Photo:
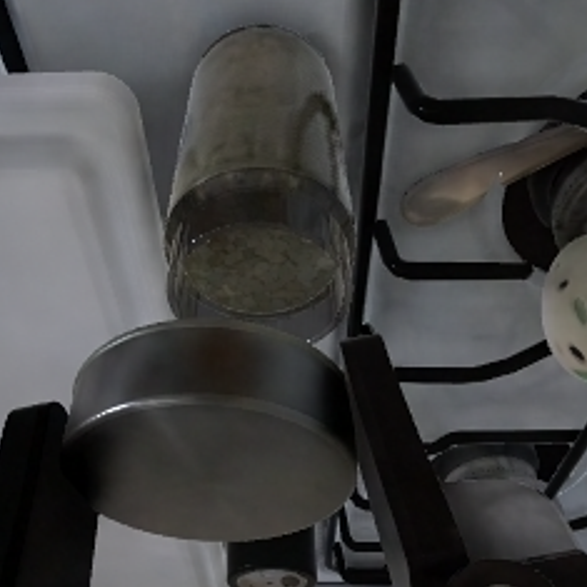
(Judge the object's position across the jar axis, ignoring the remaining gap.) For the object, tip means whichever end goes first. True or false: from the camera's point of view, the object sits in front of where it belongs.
True
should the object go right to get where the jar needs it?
yes
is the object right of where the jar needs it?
no
